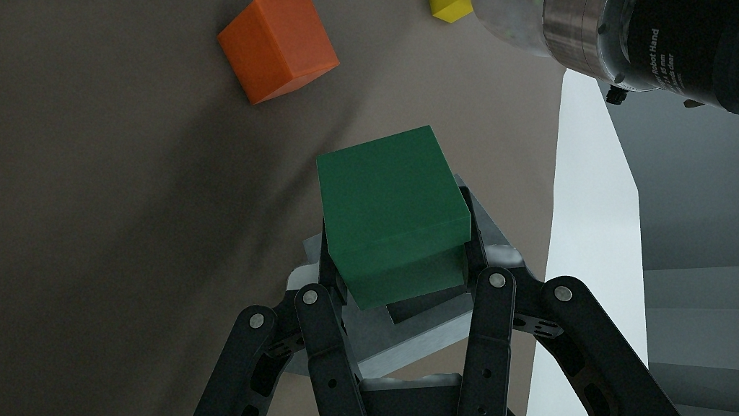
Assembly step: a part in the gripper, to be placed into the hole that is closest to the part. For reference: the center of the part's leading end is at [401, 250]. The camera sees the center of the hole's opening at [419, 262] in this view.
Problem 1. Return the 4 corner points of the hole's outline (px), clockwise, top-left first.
[359, 245], [440, 209], [488, 282], [394, 325]

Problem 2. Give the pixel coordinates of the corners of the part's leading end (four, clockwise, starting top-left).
[344, 223], [437, 198], [470, 283], [359, 312]

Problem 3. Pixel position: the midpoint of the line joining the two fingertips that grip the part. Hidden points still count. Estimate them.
[395, 201]

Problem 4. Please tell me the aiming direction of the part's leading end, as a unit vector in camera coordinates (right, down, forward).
[0.19, 0.60, 0.77]

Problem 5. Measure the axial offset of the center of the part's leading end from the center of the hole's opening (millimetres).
27.2

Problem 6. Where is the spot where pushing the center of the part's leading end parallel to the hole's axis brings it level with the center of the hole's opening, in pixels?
[409, 276]

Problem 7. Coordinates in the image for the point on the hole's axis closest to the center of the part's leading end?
[413, 234]

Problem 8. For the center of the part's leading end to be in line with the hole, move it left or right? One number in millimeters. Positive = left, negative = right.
-6.9

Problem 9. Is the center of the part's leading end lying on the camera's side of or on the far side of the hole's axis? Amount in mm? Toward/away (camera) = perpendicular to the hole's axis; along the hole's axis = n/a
6.8 mm to the camera's side

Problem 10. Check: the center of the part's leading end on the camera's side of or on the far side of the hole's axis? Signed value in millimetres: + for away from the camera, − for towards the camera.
-6.8

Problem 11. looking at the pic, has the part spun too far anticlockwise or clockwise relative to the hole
clockwise

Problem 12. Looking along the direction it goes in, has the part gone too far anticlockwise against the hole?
No

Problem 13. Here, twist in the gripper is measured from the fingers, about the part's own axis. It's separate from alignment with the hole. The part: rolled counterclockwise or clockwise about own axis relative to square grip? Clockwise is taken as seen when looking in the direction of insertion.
counterclockwise

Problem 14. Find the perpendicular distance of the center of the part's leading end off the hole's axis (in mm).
9.7
